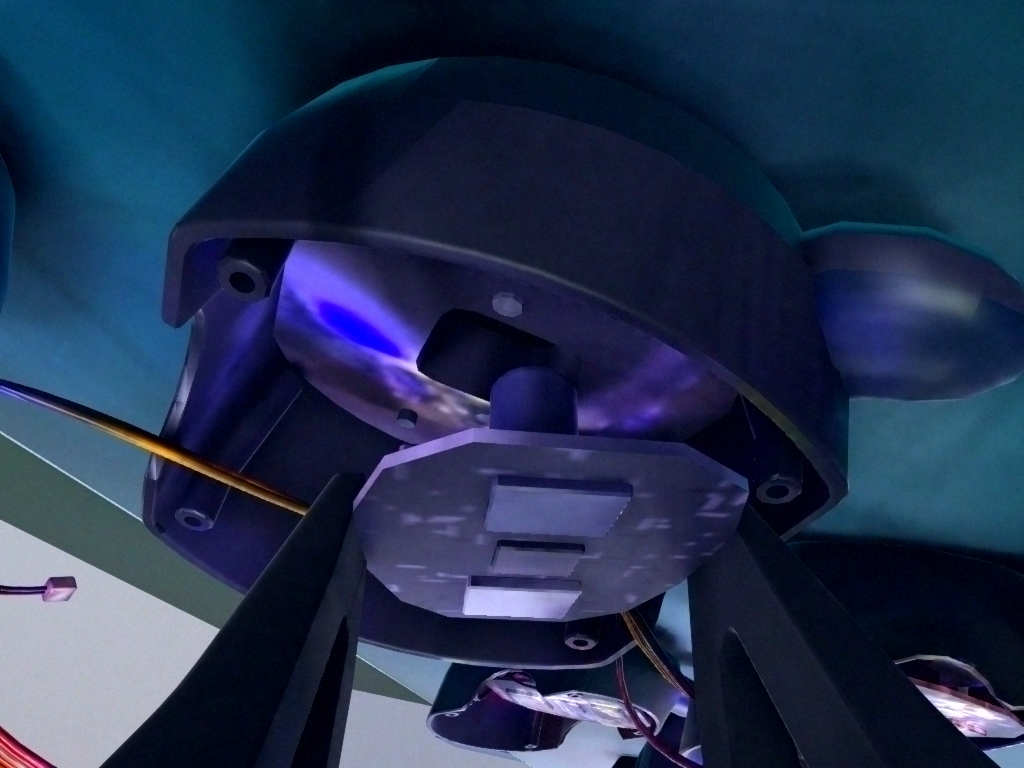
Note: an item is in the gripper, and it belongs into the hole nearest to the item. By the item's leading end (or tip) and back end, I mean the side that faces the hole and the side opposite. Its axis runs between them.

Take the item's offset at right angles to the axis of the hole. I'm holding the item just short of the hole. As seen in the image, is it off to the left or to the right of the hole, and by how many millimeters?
To the right, 5.7 mm

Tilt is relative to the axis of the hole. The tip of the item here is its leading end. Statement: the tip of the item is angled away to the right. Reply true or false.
false

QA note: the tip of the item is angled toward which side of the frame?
Left

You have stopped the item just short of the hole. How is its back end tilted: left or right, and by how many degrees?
Right, 11°
